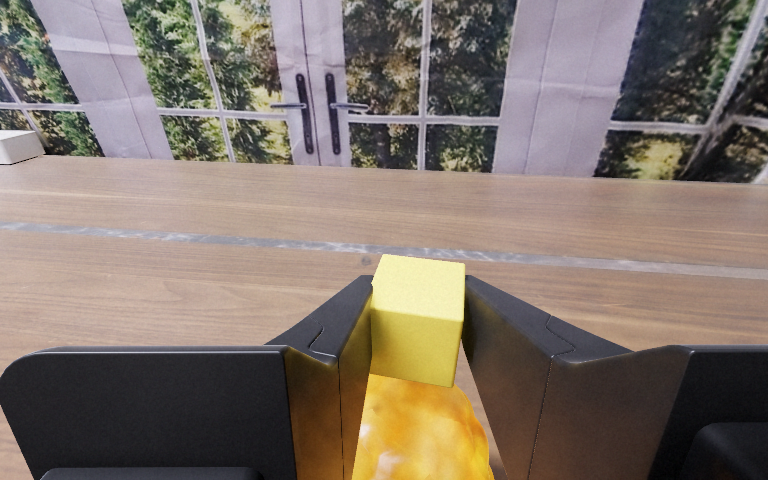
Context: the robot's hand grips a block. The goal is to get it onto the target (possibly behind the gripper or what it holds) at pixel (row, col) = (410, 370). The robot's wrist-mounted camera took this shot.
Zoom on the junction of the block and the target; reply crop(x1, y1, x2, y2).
crop(260, 270, 470, 480)
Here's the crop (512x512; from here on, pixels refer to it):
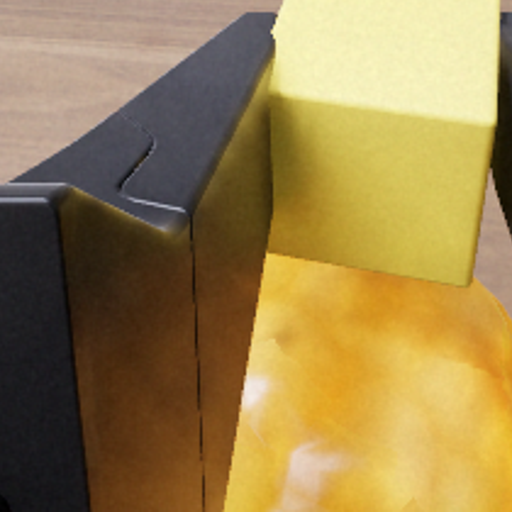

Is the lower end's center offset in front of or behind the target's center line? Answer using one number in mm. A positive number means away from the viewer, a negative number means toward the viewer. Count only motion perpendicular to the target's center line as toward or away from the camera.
13

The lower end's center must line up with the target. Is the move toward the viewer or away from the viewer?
toward

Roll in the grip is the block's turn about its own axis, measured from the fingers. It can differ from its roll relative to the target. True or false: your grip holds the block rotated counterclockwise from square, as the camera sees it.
False

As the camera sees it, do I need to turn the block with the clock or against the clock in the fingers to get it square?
against
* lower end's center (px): (374, 190)
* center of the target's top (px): (269, 343)
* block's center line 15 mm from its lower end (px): (381, 97)
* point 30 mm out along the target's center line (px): (261, 152)
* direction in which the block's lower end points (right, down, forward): [-0.01, 0.86, 0.50]
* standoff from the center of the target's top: 11 mm
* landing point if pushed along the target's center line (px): (372, 253)
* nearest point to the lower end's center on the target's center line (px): (266, 278)
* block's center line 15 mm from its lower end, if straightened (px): (378, 96)
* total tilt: 1°
